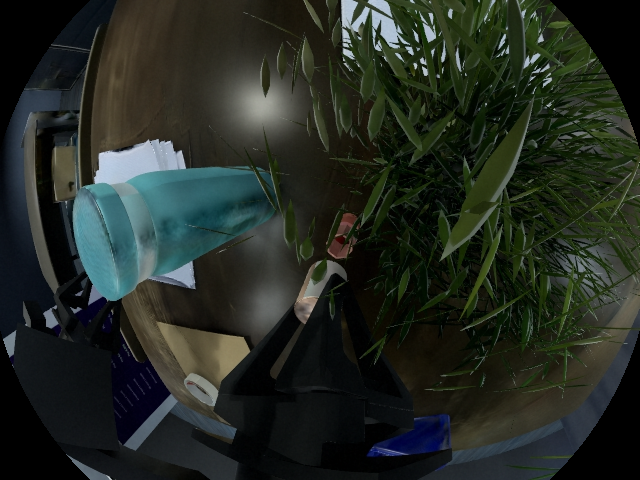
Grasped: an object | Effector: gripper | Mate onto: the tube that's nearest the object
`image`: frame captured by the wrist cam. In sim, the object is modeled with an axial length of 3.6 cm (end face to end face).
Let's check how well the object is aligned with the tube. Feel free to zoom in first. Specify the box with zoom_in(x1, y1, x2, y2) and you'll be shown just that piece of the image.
zoom_in(270, 210, 380, 320)
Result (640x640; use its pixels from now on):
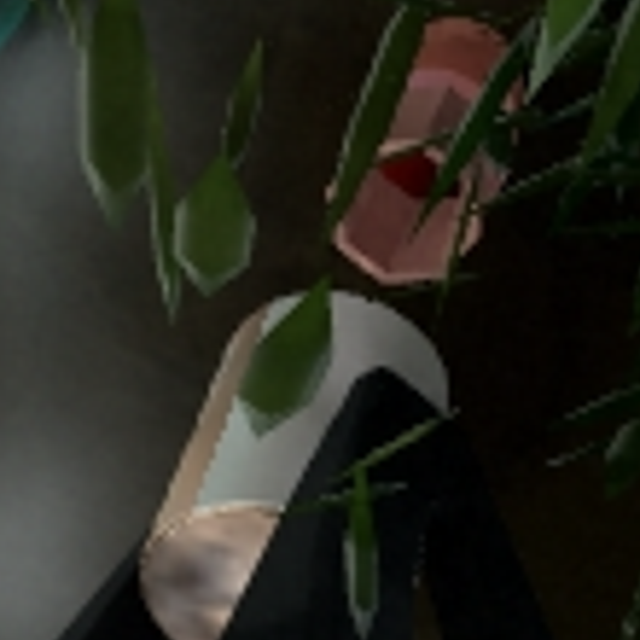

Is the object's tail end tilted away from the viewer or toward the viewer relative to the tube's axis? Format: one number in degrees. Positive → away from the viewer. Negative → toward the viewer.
10

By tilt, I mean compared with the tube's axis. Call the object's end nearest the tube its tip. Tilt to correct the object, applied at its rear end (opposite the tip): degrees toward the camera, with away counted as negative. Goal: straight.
10°

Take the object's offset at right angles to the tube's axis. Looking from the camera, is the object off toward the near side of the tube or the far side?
Far side

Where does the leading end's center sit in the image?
[336, 383]

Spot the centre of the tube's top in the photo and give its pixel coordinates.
[403, 212]

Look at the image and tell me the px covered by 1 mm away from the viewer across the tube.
7.1

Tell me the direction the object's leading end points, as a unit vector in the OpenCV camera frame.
[0.20, -0.47, 0.86]

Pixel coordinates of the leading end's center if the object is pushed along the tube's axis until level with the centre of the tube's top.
[375, 288]

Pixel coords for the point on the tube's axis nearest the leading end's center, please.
[367, 297]

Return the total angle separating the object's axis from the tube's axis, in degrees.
11°
